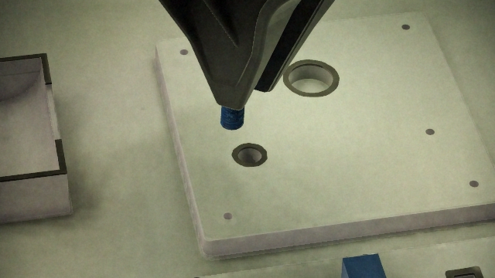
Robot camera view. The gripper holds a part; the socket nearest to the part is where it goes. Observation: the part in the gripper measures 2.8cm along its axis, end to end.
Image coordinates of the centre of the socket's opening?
(249, 154)
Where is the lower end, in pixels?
(232, 123)
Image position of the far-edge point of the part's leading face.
(232, 115)
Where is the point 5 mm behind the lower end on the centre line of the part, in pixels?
(232, 112)
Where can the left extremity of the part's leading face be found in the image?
(220, 122)
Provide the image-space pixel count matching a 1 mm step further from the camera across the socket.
1.9
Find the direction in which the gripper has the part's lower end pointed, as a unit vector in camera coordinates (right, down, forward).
[-0.05, 0.72, 0.69]
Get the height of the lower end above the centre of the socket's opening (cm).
1.77
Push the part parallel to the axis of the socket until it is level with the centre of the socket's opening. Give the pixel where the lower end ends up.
(231, 158)
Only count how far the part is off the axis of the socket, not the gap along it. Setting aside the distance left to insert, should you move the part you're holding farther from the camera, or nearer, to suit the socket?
Farther
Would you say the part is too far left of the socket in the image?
Yes
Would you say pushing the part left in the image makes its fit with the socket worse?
Yes
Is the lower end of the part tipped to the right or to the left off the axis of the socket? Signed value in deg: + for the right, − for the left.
-2
